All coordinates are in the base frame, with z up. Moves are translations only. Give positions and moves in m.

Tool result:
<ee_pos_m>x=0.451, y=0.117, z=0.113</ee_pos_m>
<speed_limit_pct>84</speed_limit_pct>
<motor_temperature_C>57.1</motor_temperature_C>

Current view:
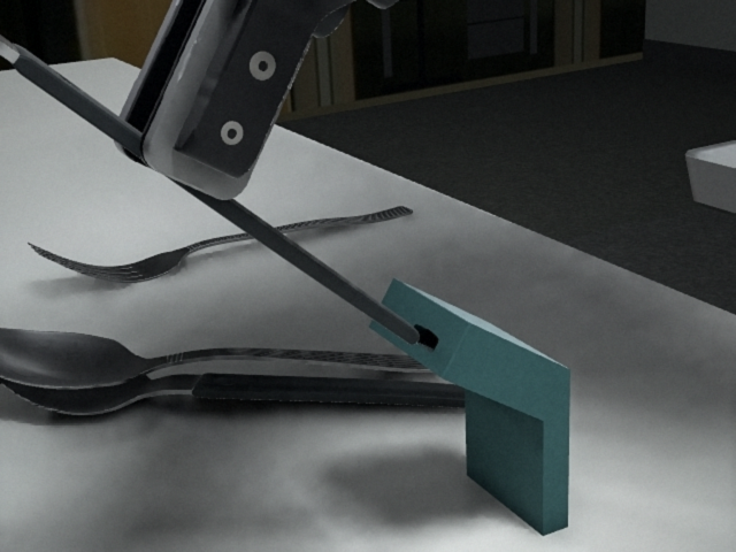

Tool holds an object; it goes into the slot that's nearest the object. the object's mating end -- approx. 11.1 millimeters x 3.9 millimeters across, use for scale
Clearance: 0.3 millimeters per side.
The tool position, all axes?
x=0.451, y=0.117, z=0.113
